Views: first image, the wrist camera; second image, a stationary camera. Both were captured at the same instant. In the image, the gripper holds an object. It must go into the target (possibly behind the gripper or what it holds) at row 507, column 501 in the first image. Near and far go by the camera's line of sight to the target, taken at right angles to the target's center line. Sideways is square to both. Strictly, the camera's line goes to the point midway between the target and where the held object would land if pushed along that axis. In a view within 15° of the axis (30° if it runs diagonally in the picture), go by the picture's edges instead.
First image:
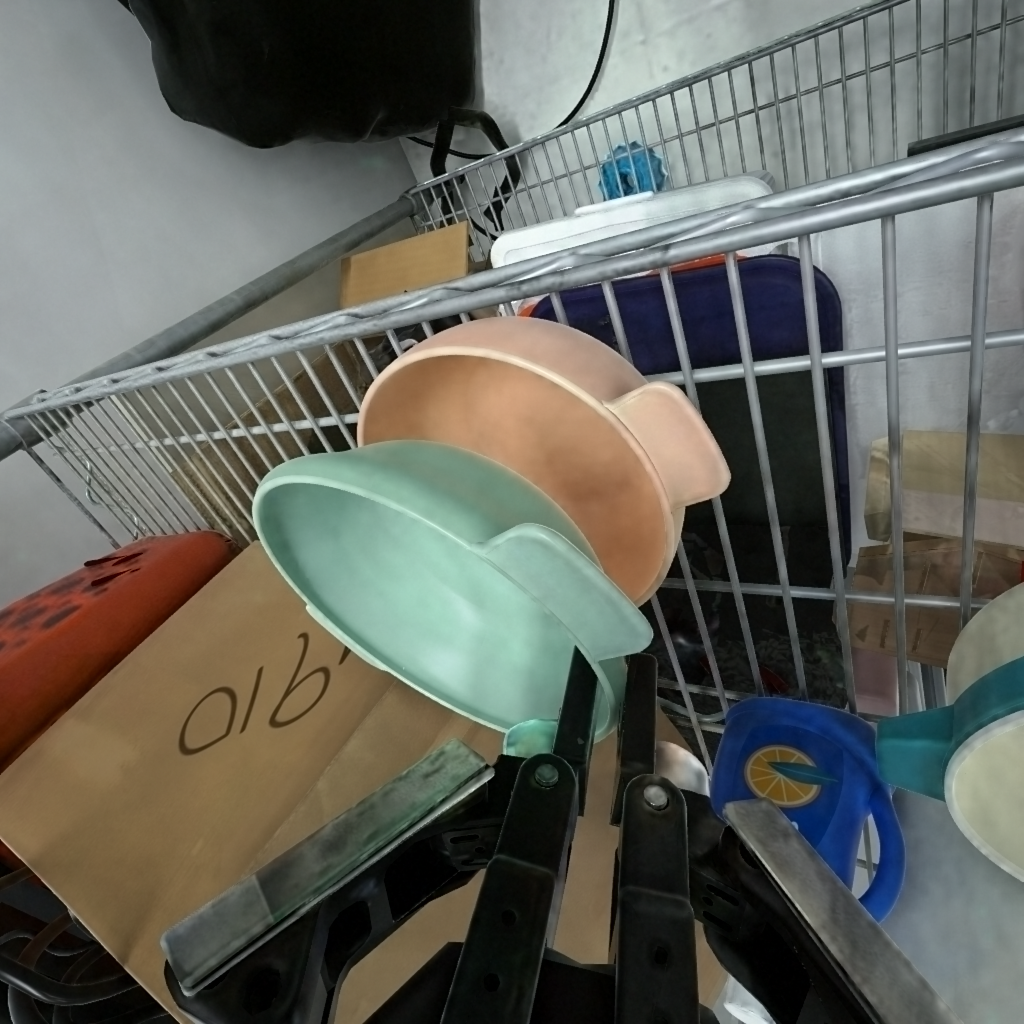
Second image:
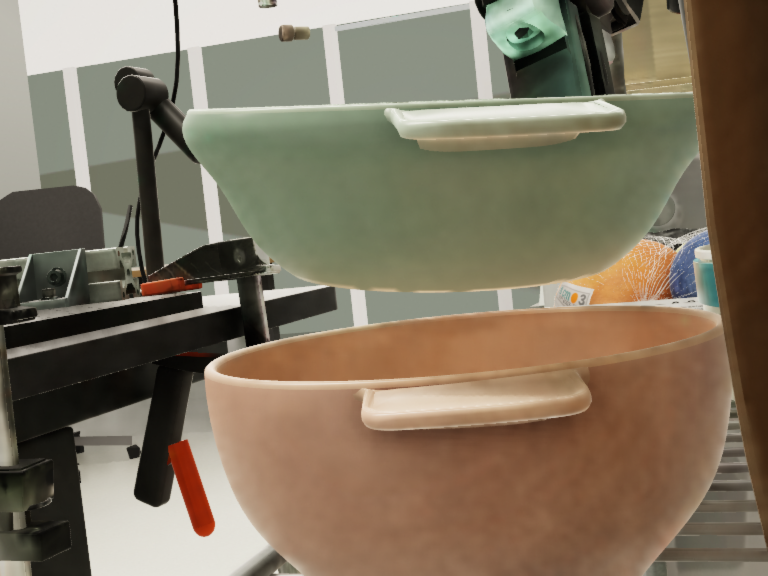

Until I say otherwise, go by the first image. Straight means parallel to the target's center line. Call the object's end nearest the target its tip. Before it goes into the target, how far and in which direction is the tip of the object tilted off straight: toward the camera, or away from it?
8° toward the camera

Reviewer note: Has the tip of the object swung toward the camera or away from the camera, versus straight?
The tip has swung 8° toward the camera.

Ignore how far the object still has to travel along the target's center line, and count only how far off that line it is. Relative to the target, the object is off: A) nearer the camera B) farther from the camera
A

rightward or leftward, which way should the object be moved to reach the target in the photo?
leftward
